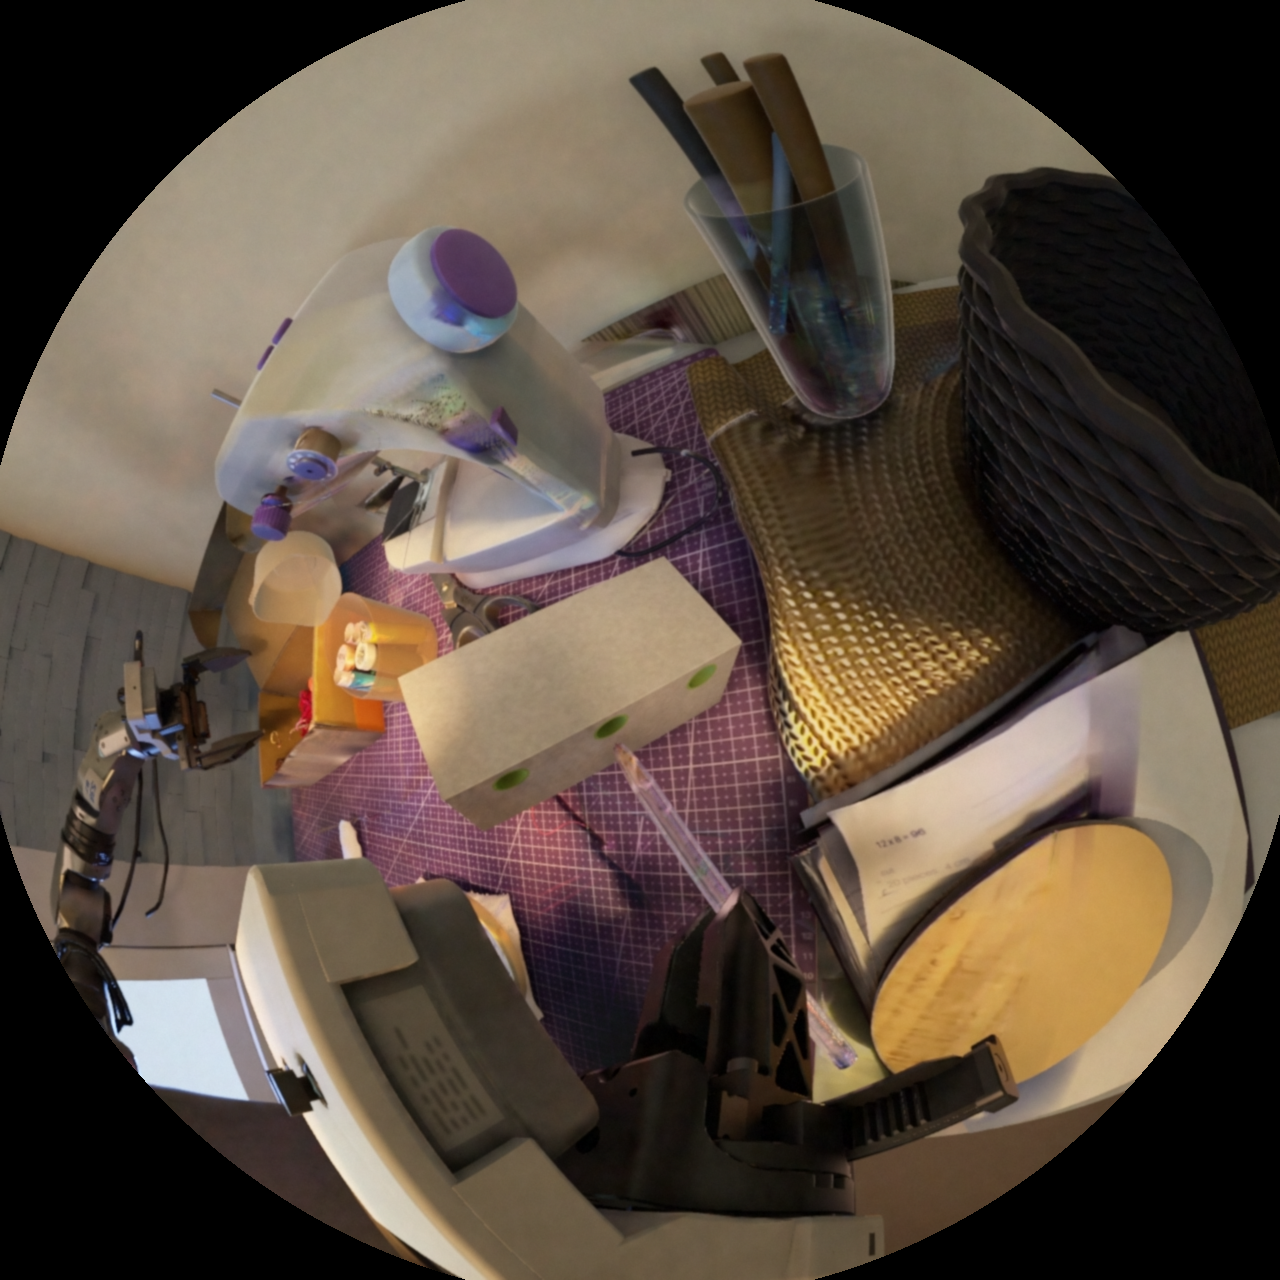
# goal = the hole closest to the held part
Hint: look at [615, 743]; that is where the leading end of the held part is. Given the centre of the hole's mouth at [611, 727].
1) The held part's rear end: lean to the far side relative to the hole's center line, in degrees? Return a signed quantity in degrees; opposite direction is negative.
0
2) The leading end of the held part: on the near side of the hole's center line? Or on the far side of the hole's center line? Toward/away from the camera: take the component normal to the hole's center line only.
Far side
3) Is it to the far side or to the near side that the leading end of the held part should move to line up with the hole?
Near side
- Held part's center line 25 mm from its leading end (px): [654, 801]
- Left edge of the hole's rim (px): [596, 736]
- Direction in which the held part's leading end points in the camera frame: [-0.53, -0.70, 0.47]
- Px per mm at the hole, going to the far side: 1.1
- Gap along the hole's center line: 2.3 mm
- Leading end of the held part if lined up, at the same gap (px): [614, 732]
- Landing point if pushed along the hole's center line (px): [612, 738]
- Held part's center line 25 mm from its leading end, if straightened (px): [654, 801]
